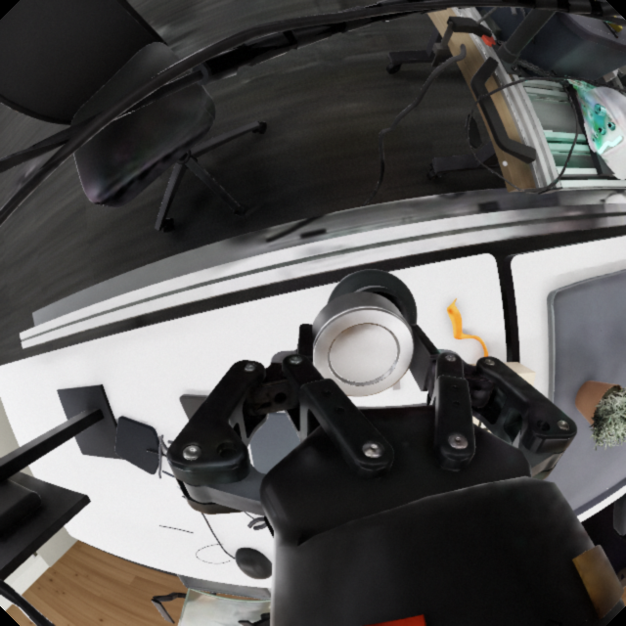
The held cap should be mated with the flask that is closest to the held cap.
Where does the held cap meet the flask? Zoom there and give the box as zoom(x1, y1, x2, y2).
zoom(260, 260, 440, 440)
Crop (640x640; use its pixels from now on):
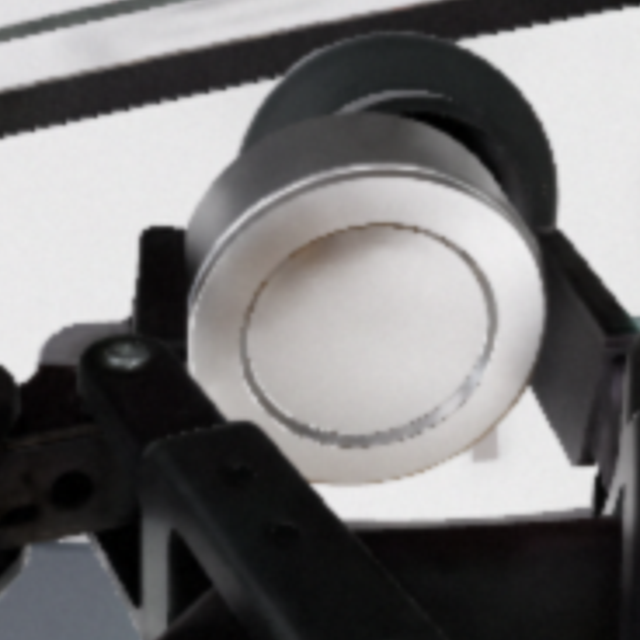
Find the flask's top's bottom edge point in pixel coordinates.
(411, 366)
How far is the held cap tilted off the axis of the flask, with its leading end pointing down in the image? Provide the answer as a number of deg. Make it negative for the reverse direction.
-16
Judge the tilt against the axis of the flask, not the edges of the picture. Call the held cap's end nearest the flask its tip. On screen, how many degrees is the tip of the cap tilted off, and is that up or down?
16°, up
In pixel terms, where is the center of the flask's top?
(417, 233)
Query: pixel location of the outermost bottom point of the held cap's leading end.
(336, 412)
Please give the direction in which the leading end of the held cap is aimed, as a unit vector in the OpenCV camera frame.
[-0.01, -0.40, 0.92]
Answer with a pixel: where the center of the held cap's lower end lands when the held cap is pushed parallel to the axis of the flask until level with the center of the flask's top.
(346, 257)
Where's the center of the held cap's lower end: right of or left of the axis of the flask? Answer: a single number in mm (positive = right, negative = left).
-12.5
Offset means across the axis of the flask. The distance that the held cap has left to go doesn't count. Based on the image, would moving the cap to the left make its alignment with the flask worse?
Yes
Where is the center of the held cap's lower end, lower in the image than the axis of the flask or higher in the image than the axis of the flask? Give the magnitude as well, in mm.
Lower, 4.4 mm
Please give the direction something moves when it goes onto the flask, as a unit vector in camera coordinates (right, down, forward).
[0.11, -0.12, 0.99]
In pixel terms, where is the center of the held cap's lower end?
(349, 272)
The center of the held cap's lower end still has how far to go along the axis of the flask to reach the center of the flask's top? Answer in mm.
Can't tell exactly when looking along the axis: probably 4 to 24 mm. A side view would help.
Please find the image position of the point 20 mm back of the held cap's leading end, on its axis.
(368, 336)
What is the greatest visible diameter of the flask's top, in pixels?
272 px
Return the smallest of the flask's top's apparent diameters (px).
264 px
